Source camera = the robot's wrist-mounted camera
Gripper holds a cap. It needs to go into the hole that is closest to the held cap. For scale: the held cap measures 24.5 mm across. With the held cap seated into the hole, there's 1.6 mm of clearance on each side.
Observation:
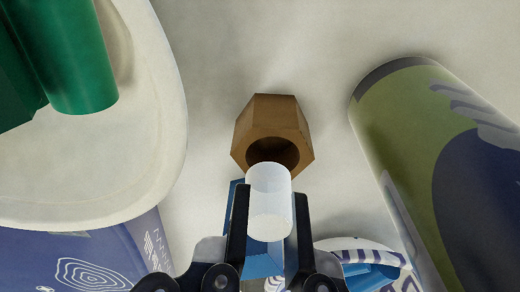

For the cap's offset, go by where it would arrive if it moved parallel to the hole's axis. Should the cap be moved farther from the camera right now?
No
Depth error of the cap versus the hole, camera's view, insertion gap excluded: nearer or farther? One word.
farther
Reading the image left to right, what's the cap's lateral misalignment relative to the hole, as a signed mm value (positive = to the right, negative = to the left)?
-2 mm
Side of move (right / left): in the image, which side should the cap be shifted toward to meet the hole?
Right
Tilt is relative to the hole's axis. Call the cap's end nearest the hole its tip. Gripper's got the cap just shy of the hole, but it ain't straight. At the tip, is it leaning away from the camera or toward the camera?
Away
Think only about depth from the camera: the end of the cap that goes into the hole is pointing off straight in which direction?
Away from the camera
